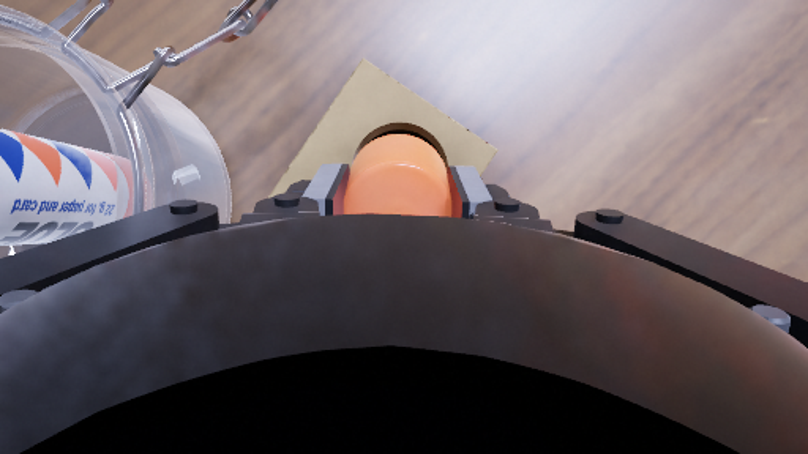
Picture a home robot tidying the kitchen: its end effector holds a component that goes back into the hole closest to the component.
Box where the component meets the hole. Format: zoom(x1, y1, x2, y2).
zoom(270, 70, 490, 290)
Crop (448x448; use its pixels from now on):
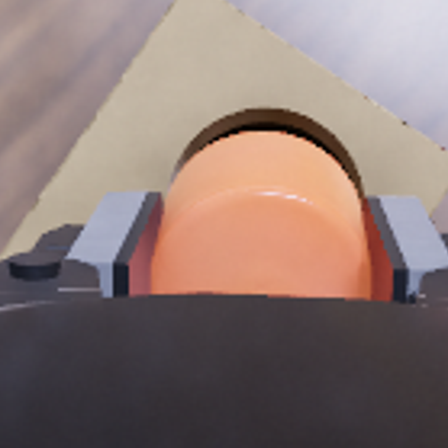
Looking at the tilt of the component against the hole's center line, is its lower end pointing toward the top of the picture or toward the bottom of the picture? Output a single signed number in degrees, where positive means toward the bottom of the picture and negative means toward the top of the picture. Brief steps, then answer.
Lower end at (262, 228)
20 mm back along its center line: (261, 280)
If it were straight, that would be at (261, 218)
The difference has a component of 62.3 px toward the bottom of the picture
At about 8.24 px/mm, that's 62.3 / 8.24 = 7.6 mm
Its rear end leans asin(7.6 / 20) = 22° that way, so its lower end points toward the top of the picture
Final answer: -22
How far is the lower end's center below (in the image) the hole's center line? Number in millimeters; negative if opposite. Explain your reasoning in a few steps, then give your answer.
Lower end at (262, 228), hole at (265, 205)
Gap along the axis ≈ 8.6 mm
Pushed straight in, it lands at (262, 232)
Its miss has a component of 26.5 px toward the bottom of the picture
Scale that way ≈ 6.97 px/mm
Offset = 26.5 / 6.97 = 3.8 mm
Final answer: 3.8
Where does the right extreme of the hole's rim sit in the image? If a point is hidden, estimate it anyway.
(364, 205)
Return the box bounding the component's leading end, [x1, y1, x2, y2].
[162, 131, 362, 319]
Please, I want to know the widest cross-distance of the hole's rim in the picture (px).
198 px
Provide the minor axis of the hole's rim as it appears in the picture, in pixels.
195 px
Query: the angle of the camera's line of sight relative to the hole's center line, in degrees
5 degrees
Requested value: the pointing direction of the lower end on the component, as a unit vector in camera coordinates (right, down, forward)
[0.00, -0.39, 0.92]
